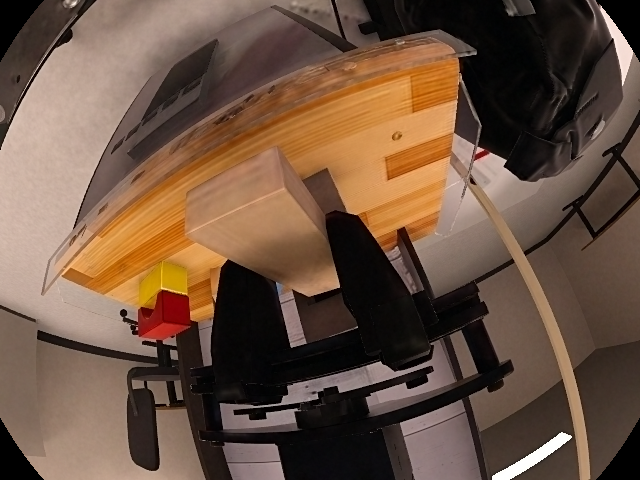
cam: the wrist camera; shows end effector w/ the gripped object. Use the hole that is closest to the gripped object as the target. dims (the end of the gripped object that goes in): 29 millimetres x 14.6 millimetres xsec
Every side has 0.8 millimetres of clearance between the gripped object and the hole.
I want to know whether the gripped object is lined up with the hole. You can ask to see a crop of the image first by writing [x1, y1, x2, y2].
[160, 140, 400, 380]
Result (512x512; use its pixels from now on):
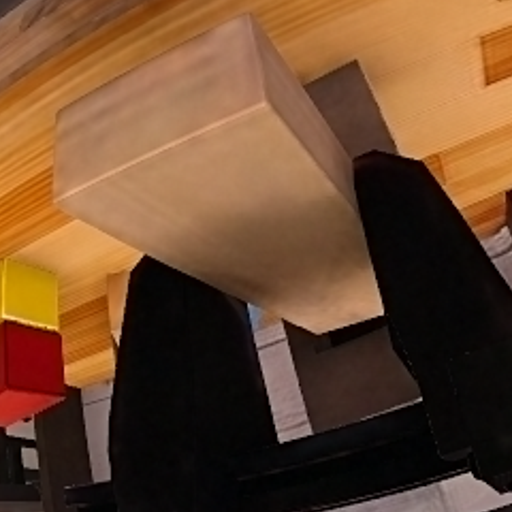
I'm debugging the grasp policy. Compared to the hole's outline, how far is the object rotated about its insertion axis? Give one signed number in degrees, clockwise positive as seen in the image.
5°
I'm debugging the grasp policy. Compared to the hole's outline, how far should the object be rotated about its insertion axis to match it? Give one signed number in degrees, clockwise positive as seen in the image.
-5°
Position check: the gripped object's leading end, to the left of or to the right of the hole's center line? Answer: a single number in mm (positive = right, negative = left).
1.7
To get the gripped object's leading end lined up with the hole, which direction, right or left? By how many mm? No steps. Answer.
left, 1.7 mm
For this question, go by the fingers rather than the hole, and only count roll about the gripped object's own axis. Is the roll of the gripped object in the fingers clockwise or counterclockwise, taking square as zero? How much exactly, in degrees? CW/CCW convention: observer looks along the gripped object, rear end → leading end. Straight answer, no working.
clockwise, 3°
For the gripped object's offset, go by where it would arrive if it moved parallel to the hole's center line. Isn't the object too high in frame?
Yes
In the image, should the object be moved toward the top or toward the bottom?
Bottom
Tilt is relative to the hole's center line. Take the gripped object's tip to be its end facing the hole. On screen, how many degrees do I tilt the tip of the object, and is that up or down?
4°, down
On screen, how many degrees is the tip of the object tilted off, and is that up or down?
4°, up
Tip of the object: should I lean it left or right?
Right.
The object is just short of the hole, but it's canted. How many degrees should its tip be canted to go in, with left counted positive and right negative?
-4°
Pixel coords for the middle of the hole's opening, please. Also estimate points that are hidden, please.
(360, 304)
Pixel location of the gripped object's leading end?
(363, 292)
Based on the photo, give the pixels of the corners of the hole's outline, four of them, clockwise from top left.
(300, 298), (404, 252), (425, 309), (315, 354)
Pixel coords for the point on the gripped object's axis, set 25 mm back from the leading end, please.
(332, 268)
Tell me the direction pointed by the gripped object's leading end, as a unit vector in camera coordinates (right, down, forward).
[0.30, 0.34, 0.89]
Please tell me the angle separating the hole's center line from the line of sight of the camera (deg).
25°
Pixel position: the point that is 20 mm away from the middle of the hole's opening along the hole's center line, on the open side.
(329, 282)
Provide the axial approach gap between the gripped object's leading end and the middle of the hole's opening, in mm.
1.7 mm
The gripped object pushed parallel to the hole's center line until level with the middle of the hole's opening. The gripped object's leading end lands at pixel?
(366, 294)
